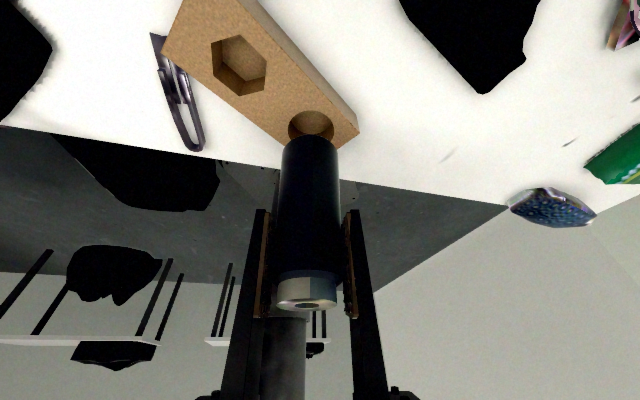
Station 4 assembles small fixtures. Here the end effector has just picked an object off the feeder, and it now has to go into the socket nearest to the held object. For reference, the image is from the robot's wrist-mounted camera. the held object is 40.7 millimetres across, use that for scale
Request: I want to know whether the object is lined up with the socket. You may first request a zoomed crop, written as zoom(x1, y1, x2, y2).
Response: zoom(170, 30, 490, 350)
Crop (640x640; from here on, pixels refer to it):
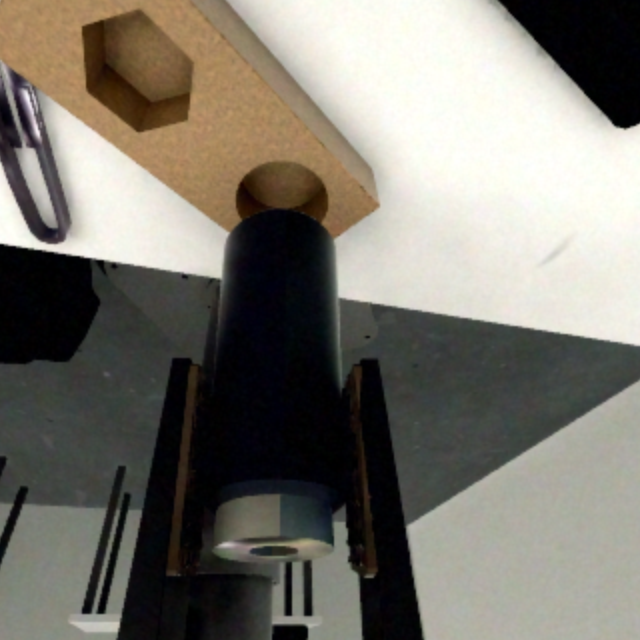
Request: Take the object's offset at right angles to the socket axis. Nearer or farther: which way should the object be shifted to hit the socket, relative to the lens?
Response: Farther
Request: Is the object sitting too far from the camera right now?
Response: No
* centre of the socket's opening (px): (282, 204)
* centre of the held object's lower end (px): (280, 251)
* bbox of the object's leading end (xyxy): [227, 206, 333, 288]
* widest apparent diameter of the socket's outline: 93 px
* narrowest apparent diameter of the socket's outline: 80 px
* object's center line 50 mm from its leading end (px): (279, 364)
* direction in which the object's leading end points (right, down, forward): [-0.02, -0.80, 0.60]
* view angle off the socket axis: 35°
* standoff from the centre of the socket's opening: 49.0 mm
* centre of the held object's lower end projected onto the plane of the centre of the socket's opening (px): (282, 177)
